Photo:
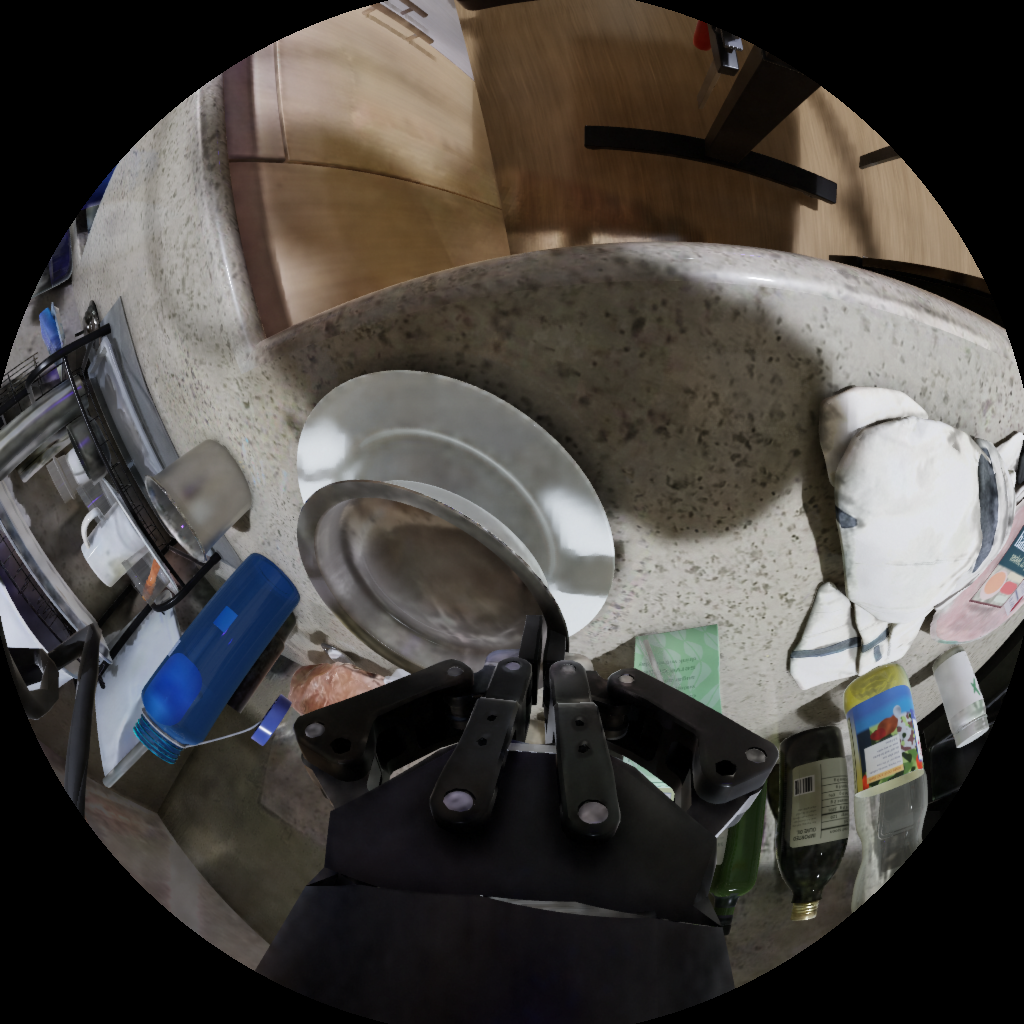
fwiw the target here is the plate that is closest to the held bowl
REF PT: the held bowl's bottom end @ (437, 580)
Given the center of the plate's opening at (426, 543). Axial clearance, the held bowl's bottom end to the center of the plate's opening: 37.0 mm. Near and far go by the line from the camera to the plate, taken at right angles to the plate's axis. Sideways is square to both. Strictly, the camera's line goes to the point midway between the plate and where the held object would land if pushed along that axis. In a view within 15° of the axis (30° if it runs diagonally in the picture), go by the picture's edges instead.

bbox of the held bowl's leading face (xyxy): [343, 479, 549, 650]
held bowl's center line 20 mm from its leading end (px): (419, 608)
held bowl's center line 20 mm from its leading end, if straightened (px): (419, 610)
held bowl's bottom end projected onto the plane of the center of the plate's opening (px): (465, 532)

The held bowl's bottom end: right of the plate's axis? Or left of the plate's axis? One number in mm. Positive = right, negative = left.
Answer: 16.1

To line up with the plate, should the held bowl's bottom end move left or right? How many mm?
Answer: left, 16.1 mm

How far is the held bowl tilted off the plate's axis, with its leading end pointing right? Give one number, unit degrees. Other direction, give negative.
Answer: 1

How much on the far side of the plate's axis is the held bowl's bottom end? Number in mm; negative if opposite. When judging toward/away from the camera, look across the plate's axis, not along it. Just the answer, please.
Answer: -28.8

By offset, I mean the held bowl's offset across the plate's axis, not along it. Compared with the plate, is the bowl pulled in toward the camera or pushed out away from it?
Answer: Pulled in

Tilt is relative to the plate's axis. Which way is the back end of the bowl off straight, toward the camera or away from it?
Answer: Toward the camera, by 4°.
